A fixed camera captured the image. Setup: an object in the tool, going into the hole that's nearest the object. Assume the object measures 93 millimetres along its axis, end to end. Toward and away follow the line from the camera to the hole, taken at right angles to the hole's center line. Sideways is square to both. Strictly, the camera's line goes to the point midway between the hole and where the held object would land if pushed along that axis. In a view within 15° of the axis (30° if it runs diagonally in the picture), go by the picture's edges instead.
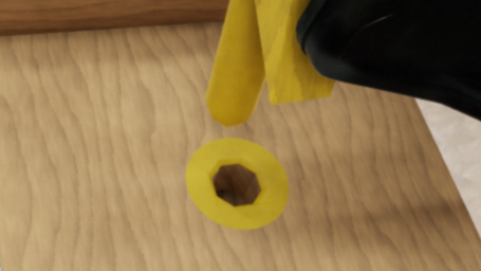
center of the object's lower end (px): (227, 112)
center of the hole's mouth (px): (237, 182)
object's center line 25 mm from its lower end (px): (255, 22)
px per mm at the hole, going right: 4.4
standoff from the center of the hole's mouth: 15 mm
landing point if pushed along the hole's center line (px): (212, 151)
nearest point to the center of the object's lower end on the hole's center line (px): (256, 144)

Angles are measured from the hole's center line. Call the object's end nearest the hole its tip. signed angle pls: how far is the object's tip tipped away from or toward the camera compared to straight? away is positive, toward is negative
-2°

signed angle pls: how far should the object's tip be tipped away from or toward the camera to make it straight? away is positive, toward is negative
+2°

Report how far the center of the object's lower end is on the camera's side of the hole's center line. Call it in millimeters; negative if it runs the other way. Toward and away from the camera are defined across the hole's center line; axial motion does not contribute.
-5

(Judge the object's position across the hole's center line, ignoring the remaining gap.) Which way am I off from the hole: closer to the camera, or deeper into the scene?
Deeper into the scene.

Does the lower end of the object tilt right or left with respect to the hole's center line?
right

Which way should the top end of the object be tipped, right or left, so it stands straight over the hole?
It should be tipped right.
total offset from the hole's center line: 9 mm
